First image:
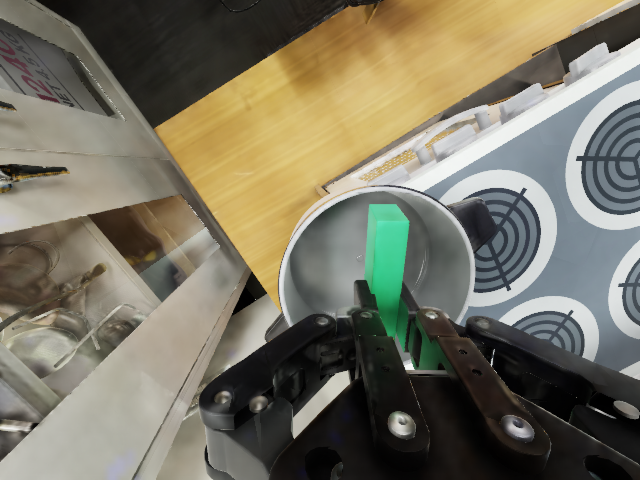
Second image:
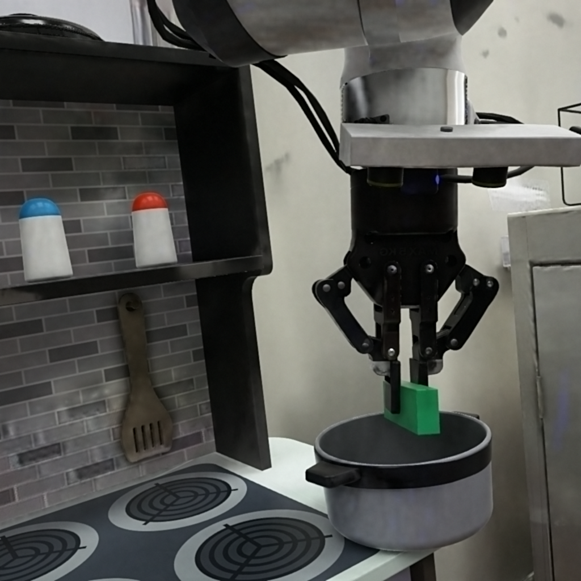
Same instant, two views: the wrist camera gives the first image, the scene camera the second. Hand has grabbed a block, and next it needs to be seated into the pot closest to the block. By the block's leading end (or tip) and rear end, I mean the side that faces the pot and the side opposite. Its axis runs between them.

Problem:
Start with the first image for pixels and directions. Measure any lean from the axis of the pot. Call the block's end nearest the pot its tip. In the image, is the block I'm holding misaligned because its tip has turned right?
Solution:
Yes
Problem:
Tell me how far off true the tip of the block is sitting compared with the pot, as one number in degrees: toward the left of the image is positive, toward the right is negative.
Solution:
-5°
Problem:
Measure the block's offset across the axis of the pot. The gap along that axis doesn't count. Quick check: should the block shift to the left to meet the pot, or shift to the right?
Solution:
It should shift to the right.
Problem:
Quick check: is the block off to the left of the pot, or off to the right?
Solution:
It's off to the left.
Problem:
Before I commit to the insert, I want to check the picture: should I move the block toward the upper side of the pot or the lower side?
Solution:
Move it toward the lower side in the picture.
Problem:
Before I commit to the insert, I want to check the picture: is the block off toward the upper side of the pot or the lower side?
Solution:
It's off toward the upper side in the picture.
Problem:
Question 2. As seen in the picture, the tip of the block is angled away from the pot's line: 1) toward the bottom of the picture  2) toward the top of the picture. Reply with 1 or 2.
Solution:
2
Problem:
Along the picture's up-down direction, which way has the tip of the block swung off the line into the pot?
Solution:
Upward
